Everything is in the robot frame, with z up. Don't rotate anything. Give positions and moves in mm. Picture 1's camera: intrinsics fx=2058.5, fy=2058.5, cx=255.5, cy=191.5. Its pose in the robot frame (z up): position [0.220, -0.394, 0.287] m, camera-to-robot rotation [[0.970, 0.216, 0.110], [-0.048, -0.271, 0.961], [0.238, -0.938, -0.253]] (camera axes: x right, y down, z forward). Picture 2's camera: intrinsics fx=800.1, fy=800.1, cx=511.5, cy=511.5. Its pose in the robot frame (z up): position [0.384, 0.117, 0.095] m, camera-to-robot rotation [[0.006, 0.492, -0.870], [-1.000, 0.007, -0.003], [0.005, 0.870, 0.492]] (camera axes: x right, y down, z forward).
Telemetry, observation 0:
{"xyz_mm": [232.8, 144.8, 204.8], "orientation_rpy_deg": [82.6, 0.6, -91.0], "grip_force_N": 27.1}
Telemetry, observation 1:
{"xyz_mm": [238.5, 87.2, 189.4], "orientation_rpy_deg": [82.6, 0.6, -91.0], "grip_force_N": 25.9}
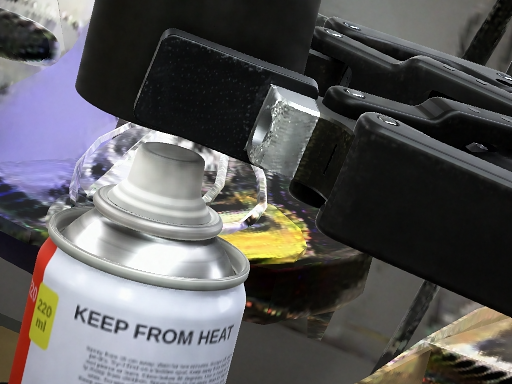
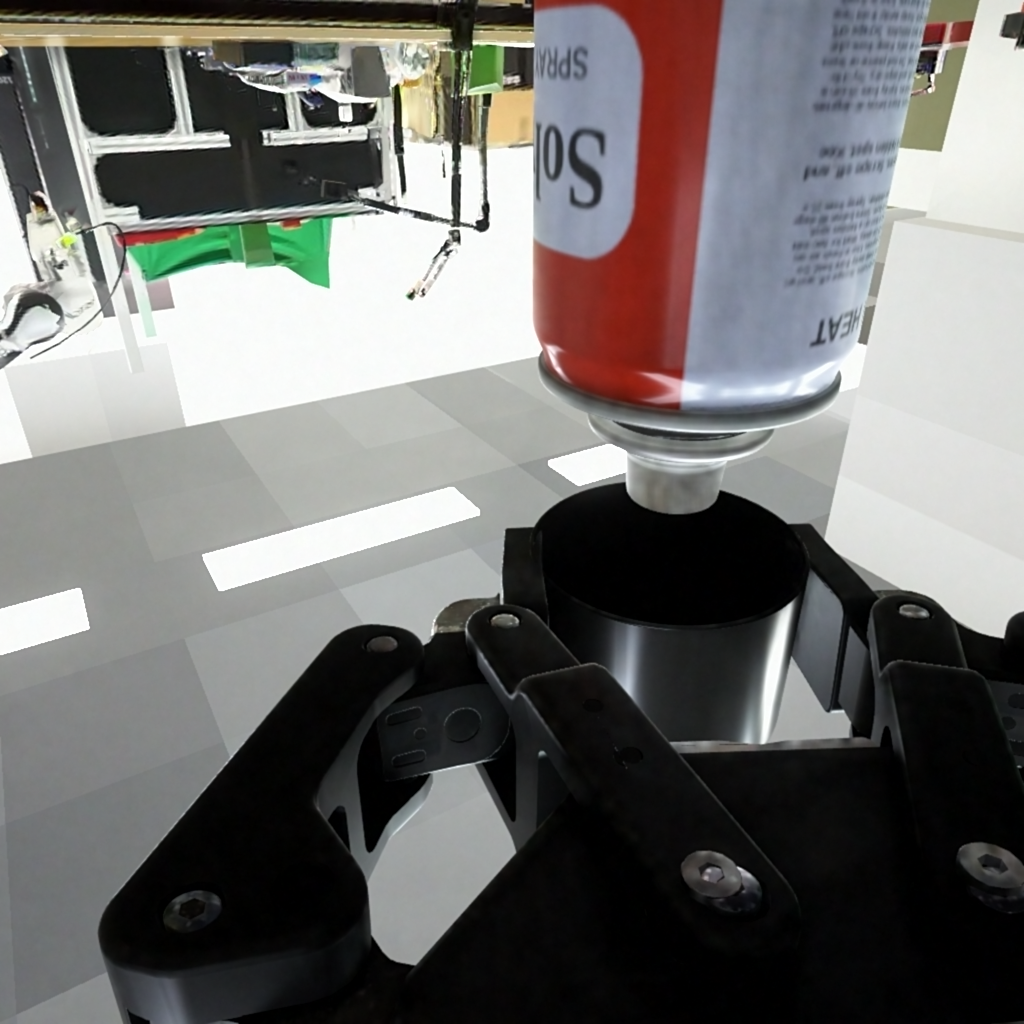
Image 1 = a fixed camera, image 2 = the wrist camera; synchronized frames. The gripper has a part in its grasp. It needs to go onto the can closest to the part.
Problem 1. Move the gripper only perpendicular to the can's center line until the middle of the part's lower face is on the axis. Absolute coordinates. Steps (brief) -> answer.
Now at [238.5, 87.2, 189.4]
Move by [0.0, -0.1, 0.0]
x: 238.5 + 0.0 = 238.5
y: 87.2 - 0.1 = 87.1
z: 189.4 + 0.0 = 189.4
Answer: [238.5, 87.1, 189.4]
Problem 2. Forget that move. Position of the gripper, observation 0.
[232.8, 144.8, 204.8]
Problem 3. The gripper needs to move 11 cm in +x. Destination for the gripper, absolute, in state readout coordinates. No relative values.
[348.5, 87.2, 189.4]
